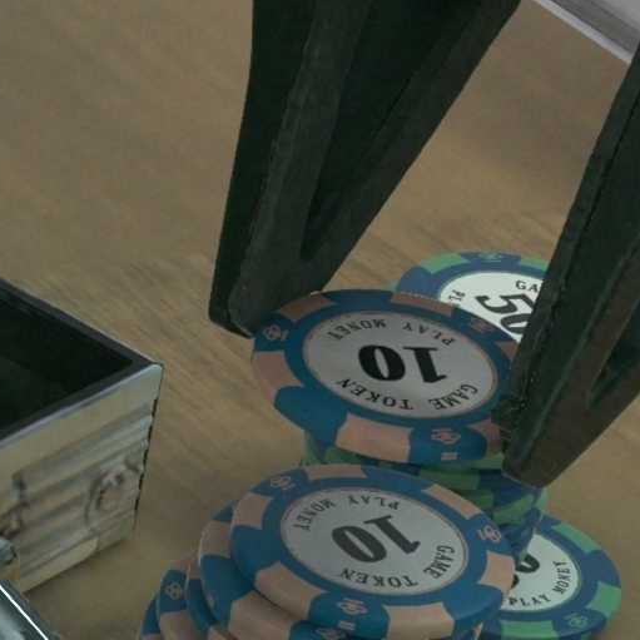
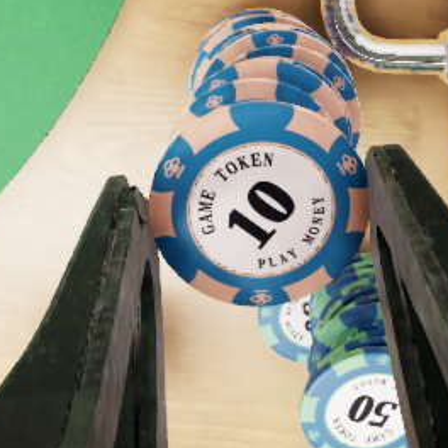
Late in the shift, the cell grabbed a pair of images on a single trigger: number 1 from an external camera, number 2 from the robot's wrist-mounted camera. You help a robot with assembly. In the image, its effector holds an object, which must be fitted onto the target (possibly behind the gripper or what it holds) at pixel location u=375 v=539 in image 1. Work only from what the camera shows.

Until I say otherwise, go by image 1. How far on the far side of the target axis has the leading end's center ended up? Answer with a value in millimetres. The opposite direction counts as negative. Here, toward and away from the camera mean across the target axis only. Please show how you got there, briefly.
Image 1: leading end at (396, 384), target at (375, 539)
Image 2: leading end at (260, 204), target at (255, 168)
Let g be the gap along the axis, d the offset away from image 1's camera, and s the offset to the right in image 1
s ≈ -1.7 mm
In image 1 it looks 20.9 mm out along the axis: 0.85 g + 0.53 d = 20.9
In image 2 it looks 6.8 mm out along the axis: 0.39 g + 0.83 d + 0.41 s = 6.8
Solving: g = 26.8 mm, d = -3.6 mm
Final answer: -3.6
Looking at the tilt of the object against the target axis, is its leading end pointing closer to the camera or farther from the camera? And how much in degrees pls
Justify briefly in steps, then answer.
If it were straight, the object would be seen about 60° from end-on
It's seen about 59° from end-on
Its tail end leans 60 - 59 = 1° closer to the camera, so its leading end points farther from the camera
Final answer: 1° farther
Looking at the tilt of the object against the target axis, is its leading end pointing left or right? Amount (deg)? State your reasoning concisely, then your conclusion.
Leading end at (396, 384)
10 mm back along its center line: (409, 321)
If it were straight, that would be at (410, 320)
The difference has a component of 0.9 px left
At about 7.51 px/mm, that's 0.9 / 7.51 = 0.1 mm
Its tail end leans asin(0.1 / 10) = 1° that way, so its leading end points right
Final answer: 1° right
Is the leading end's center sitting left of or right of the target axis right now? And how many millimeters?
1.7 mm left
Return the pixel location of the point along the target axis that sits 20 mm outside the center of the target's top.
(402, 417)
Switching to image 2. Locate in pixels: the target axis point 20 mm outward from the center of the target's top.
(260, 207)
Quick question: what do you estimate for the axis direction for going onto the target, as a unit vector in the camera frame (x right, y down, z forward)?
[-0.08, -0.36, 0.93]
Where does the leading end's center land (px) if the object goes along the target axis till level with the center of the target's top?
(253, 151)
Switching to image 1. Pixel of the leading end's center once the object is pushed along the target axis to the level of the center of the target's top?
(360, 549)
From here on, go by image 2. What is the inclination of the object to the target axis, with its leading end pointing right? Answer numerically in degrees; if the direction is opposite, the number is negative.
0
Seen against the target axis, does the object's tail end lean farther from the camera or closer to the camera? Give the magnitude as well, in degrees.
1° closer
